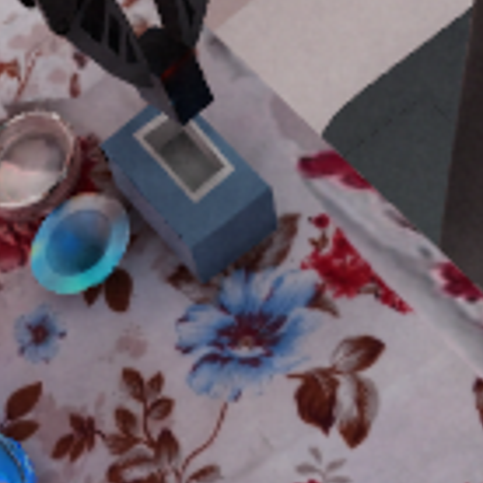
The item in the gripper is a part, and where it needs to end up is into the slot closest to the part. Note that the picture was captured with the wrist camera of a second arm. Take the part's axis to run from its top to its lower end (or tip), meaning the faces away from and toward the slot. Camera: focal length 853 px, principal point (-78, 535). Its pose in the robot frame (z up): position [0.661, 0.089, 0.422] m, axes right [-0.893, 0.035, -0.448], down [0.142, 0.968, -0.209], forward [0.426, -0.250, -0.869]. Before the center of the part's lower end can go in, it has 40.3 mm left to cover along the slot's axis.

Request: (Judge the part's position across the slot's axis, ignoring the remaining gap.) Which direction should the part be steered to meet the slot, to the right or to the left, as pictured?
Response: It should be steered to the left.
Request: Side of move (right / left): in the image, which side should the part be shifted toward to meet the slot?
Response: Left
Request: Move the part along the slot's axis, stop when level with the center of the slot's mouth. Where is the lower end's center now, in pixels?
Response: (193, 152)
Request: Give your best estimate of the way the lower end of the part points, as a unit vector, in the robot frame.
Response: [-0.16, 0.33, -0.93]
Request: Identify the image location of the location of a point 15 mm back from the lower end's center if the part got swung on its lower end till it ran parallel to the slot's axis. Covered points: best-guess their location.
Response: (172, 76)
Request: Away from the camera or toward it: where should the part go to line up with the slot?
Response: Away from it
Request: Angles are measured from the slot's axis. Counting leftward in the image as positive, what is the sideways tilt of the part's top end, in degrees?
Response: 7°
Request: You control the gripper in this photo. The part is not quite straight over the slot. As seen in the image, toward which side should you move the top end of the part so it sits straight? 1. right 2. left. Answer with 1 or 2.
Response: 1
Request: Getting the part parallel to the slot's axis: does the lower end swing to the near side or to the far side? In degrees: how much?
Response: 21° to the far side
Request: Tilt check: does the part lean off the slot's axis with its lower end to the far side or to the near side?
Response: near side
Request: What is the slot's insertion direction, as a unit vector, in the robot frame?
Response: [0.00, 0.00, -1.00]
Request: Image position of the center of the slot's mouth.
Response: (184, 150)
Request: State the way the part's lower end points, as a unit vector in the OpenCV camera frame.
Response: [0.57, 0.49, 0.66]
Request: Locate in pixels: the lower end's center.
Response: (178, 98)
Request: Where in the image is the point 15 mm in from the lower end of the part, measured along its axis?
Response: (165, 70)
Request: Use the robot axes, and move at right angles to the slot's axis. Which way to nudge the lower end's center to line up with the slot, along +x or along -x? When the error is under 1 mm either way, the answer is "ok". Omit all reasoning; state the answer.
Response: +x
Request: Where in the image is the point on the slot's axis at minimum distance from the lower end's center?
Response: (168, 97)
